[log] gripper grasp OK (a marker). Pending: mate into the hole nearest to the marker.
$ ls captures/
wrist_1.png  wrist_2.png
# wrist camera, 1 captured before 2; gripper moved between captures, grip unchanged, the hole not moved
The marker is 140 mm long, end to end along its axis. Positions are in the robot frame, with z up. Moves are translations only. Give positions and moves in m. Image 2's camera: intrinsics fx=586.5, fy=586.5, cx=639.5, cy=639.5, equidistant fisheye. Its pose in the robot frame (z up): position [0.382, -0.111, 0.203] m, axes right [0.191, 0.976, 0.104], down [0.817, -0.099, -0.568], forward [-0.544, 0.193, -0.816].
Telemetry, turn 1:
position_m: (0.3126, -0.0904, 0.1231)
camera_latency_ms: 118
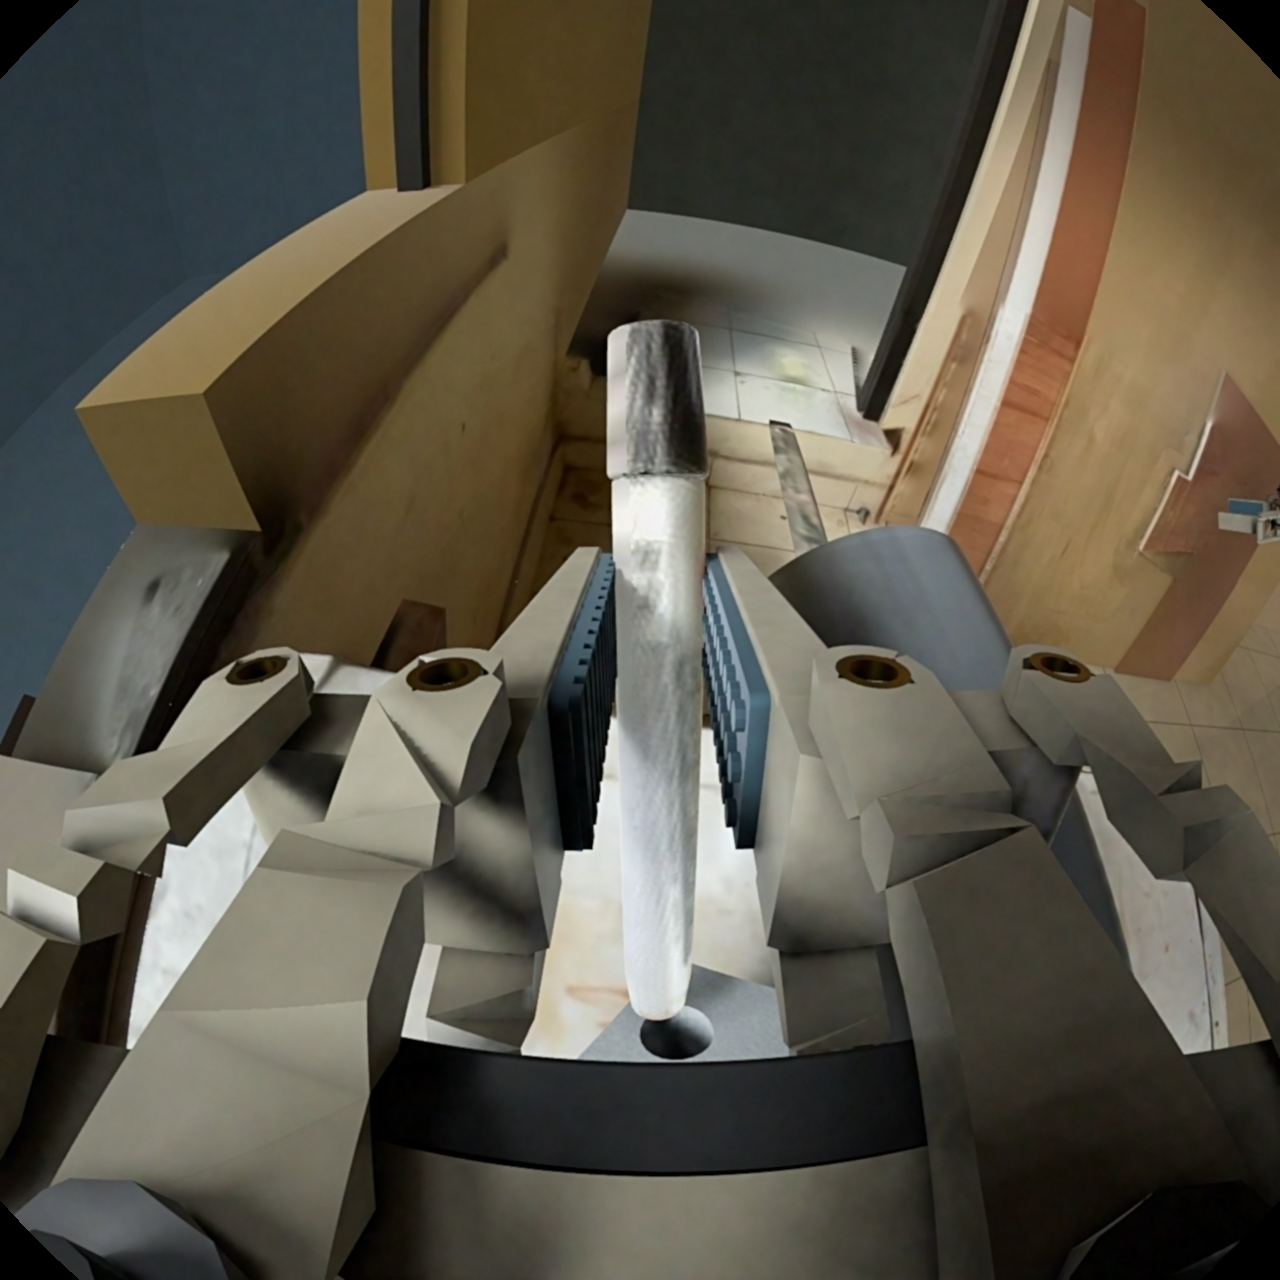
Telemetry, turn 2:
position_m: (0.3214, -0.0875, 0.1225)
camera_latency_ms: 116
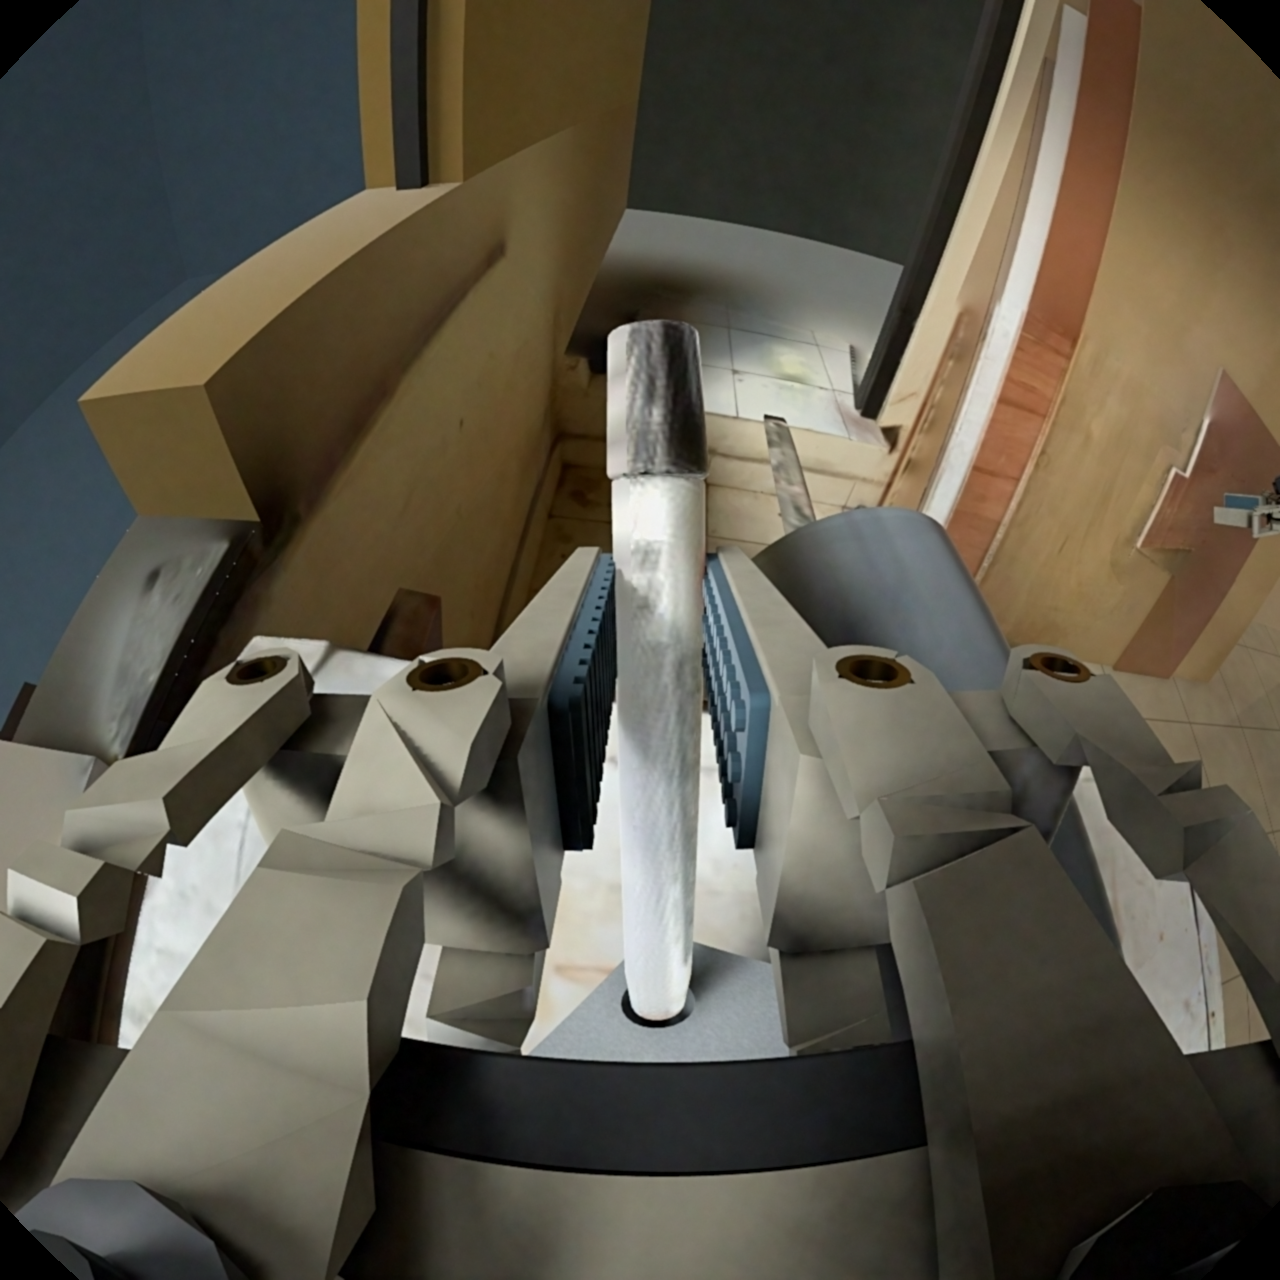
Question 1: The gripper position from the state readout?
(0.3214, -0.0875, 0.1225)

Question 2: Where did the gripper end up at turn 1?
(0.3126, -0.0904, 0.1231)
